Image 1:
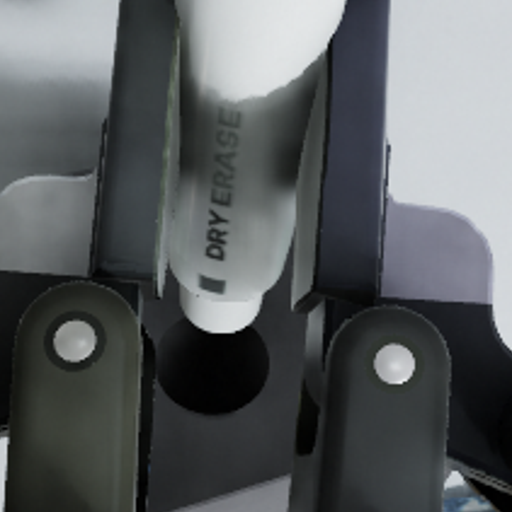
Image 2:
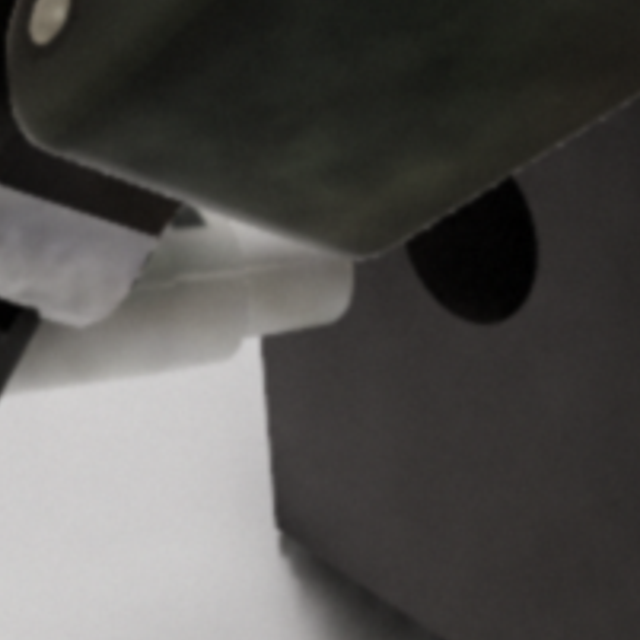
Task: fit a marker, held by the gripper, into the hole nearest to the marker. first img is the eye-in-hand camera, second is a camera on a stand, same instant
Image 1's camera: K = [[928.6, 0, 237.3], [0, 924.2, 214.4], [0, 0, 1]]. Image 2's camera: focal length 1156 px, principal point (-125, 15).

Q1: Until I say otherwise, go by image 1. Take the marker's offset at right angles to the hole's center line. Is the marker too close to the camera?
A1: No.
